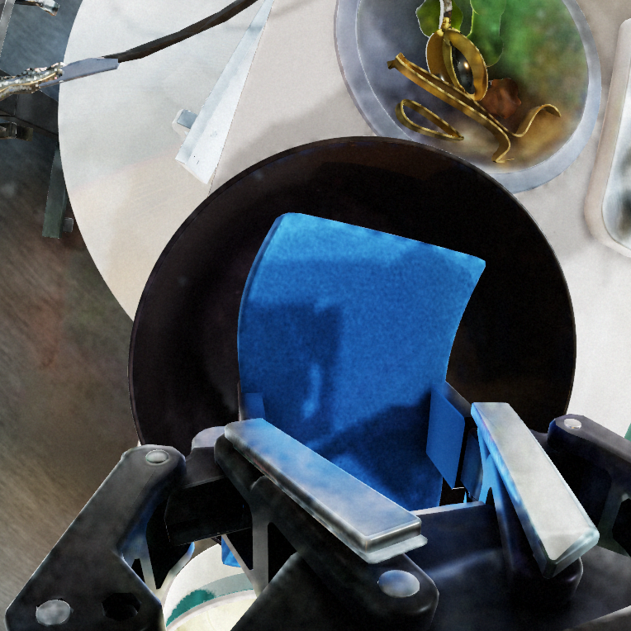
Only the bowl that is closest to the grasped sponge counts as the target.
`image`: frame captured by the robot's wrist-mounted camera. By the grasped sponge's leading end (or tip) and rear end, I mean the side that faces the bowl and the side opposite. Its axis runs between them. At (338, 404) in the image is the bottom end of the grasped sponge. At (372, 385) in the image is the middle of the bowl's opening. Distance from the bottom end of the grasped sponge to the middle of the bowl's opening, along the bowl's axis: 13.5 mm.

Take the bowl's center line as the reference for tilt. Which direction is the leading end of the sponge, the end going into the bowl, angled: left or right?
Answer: left
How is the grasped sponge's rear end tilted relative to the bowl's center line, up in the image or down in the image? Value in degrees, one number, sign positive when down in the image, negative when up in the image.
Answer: -1
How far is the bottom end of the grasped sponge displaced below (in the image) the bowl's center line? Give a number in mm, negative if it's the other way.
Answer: 2
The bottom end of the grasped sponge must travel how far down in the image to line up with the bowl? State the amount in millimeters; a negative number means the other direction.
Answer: -2
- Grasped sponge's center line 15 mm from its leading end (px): (349, 420)
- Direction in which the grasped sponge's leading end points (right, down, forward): [-0.07, -0.21, 0.98]
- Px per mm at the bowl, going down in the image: 2.7
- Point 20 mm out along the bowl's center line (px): (387, 404)
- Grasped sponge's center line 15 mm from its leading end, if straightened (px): (347, 421)
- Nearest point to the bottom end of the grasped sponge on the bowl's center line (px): (382, 398)
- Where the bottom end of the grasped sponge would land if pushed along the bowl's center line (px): (332, 391)
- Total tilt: 3 deg
